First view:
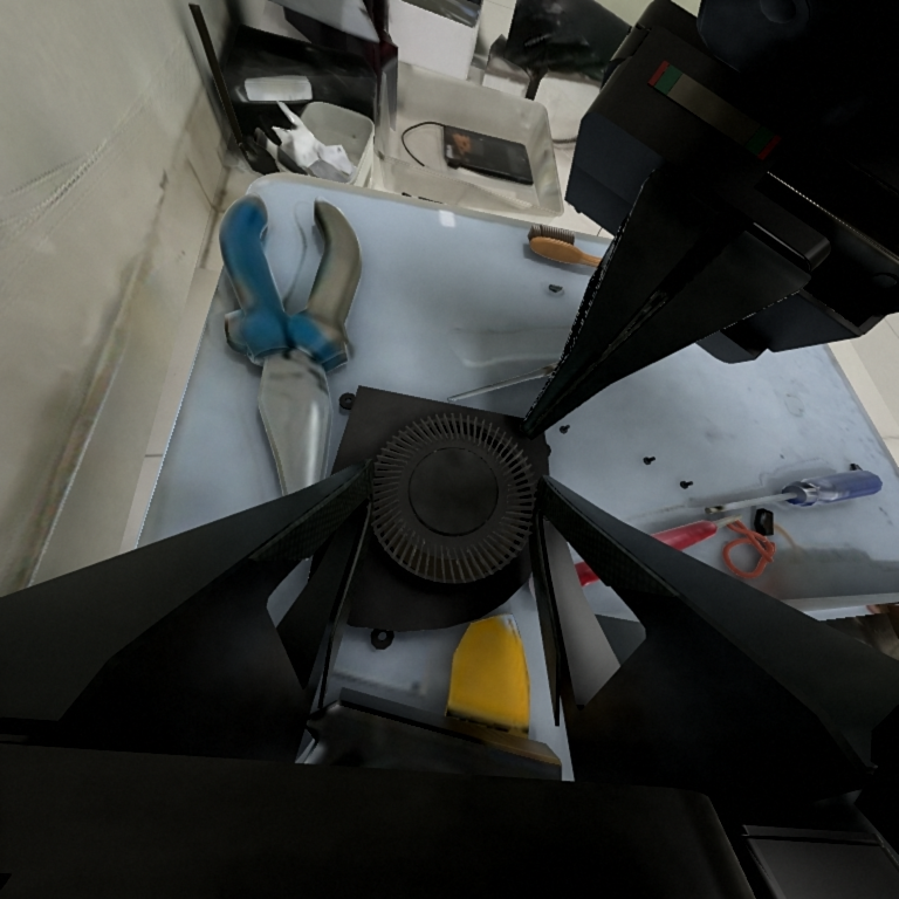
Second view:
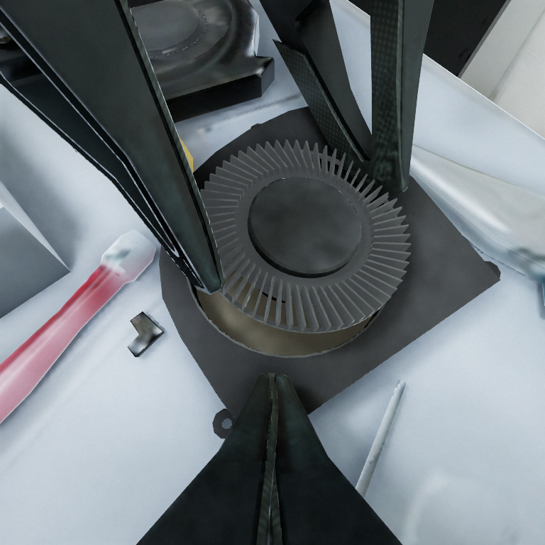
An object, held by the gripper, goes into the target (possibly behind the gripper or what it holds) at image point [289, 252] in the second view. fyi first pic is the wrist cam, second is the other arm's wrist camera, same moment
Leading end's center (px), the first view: x=452, y=492
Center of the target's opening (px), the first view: x=458, y=497
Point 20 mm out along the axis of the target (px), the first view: x=473, y=484
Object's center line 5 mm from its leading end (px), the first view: x=453, y=488
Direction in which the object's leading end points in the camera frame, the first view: [-0.05, 0.38, 0.92]
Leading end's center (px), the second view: x=302, y=231
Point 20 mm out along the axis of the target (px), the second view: x=292, y=217
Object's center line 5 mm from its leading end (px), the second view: x=306, y=221
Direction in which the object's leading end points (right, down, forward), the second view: [-0.15, 0.45, 0.88]
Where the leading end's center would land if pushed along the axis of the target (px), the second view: x=300, y=244
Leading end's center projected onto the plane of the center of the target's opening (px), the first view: x=448, y=496
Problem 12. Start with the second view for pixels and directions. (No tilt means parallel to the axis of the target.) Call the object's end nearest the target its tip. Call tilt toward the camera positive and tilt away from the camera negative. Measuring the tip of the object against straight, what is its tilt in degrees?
+5°
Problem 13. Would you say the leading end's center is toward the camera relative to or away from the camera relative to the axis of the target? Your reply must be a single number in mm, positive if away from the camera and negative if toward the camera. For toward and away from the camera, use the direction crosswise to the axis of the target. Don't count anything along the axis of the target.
3.1
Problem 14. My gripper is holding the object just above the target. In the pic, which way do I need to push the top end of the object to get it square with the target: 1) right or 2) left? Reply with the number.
2
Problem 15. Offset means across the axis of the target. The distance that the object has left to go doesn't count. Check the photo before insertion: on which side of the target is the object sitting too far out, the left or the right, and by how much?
The right, 2.8 mm
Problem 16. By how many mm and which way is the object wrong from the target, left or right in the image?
2.8 mm right
